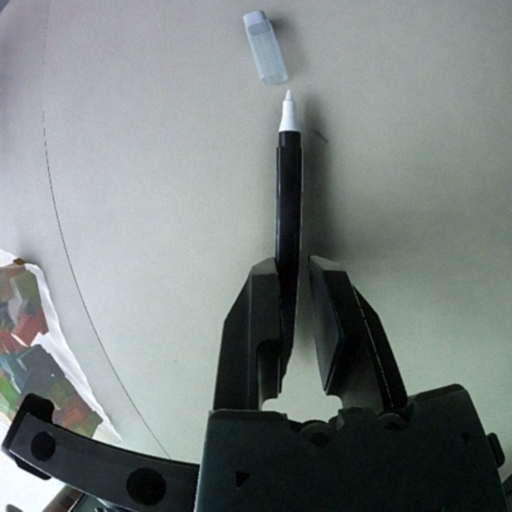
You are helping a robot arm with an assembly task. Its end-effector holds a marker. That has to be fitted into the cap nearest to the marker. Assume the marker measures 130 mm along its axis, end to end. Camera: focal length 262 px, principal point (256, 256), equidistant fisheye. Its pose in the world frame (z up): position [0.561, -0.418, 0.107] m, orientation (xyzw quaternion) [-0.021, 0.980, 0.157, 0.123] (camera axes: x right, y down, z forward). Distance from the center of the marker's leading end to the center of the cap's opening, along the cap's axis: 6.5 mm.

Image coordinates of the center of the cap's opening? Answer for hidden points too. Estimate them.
(274, 79)
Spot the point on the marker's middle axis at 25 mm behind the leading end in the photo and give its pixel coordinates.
(289, 152)
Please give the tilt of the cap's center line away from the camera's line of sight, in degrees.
68 degrees
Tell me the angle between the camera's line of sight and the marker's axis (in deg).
70 degrees
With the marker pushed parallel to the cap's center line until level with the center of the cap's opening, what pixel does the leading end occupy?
(285, 74)
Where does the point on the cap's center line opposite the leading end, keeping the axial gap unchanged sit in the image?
(279, 93)
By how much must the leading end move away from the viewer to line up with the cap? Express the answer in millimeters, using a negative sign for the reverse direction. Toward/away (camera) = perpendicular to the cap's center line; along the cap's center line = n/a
2.3
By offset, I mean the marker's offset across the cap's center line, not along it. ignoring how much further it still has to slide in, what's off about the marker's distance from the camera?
it's too close
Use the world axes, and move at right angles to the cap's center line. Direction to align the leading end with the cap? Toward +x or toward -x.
+x
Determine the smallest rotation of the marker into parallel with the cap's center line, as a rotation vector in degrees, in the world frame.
[-2, 0, 14]
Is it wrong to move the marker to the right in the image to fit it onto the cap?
Yes
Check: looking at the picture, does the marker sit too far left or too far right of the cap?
Too far right
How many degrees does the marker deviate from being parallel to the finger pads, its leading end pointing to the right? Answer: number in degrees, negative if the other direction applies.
1
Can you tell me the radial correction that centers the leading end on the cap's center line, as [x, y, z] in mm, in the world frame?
[4.3, 1.0, -2.1]
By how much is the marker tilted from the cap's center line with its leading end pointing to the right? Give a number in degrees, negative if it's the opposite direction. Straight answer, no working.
14
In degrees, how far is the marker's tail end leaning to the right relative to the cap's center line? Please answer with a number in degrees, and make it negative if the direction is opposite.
-14
